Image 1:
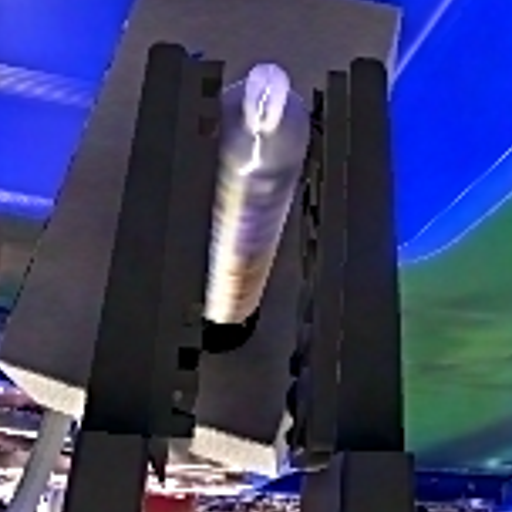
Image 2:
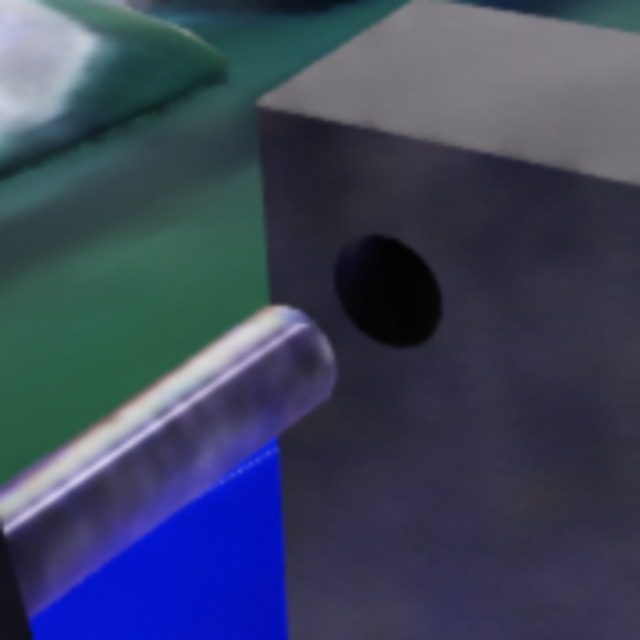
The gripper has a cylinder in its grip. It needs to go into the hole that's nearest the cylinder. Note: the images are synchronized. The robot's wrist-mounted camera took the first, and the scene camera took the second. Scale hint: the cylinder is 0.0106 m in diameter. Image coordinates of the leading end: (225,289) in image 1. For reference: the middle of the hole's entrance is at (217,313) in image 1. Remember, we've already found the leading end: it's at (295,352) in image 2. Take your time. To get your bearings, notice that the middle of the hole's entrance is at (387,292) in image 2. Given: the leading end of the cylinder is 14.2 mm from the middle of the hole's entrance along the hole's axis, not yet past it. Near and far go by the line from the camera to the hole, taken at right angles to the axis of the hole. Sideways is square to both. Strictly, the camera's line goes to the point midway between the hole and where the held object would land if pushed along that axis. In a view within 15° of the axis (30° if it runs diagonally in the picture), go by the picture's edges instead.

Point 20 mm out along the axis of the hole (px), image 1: (208,274)
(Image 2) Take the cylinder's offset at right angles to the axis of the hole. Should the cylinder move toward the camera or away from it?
toward
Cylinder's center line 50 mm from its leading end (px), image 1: (254,144)
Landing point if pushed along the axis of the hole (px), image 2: (370,289)
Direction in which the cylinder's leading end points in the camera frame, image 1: [0.03, 0.48, 0.87]
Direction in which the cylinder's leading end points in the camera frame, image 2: [0.69, -0.43, 0.58]
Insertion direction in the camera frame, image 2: [0.61, -0.42, 0.67]
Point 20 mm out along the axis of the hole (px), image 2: (281,383)
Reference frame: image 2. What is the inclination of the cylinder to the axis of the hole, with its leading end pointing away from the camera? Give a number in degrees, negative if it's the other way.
-6
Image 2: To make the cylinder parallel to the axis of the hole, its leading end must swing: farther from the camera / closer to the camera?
Farther
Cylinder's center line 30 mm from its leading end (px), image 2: (77,508)
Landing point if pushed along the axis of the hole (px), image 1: (230,315)
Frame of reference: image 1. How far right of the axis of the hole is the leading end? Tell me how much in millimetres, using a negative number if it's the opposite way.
1.9
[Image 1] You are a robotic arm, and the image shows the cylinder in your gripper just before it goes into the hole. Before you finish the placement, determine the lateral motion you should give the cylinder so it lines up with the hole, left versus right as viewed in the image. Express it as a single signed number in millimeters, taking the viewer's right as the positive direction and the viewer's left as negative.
-1.9 mm
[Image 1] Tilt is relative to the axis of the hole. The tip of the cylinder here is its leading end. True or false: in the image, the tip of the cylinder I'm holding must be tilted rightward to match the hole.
True
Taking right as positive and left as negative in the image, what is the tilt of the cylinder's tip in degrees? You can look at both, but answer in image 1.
-7°
